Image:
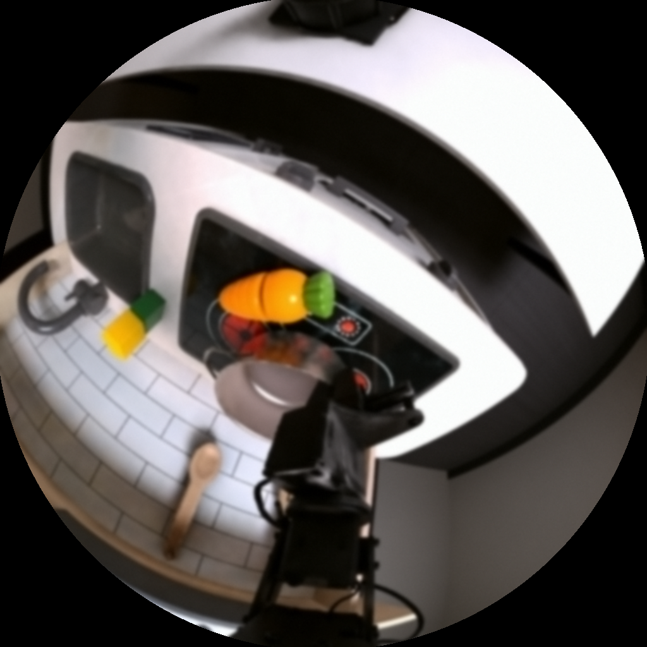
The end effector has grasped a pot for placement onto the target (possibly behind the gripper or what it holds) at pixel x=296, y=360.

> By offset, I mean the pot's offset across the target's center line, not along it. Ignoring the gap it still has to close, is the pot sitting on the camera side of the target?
No
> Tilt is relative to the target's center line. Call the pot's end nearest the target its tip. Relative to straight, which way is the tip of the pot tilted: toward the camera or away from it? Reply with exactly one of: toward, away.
away
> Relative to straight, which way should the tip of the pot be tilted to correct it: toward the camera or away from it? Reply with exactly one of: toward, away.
toward
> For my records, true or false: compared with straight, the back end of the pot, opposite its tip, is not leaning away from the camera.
True
